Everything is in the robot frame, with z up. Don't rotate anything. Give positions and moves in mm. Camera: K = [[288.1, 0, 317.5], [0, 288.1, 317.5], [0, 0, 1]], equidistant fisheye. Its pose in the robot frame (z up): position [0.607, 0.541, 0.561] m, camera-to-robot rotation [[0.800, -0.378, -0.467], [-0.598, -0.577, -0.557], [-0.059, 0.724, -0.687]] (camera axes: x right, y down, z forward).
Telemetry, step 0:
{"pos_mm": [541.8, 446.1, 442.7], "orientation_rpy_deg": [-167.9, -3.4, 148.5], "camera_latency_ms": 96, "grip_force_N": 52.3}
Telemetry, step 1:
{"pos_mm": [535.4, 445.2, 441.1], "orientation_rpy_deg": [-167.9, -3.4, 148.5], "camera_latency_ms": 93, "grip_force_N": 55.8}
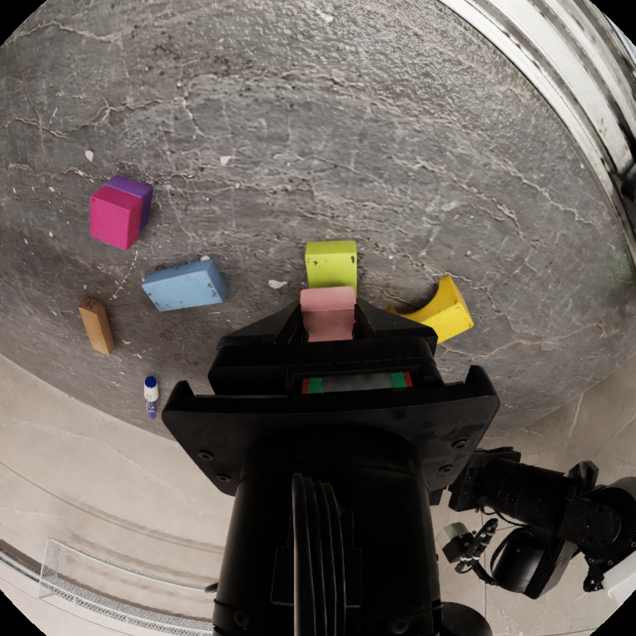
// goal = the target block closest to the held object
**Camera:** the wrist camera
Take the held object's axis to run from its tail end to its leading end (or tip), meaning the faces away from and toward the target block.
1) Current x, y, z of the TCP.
[535.4, 445.2, 441.1]
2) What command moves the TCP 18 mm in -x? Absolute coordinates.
[517.4, 445.2, 441.1]
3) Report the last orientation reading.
[-167.9, -3.4, 148.5]
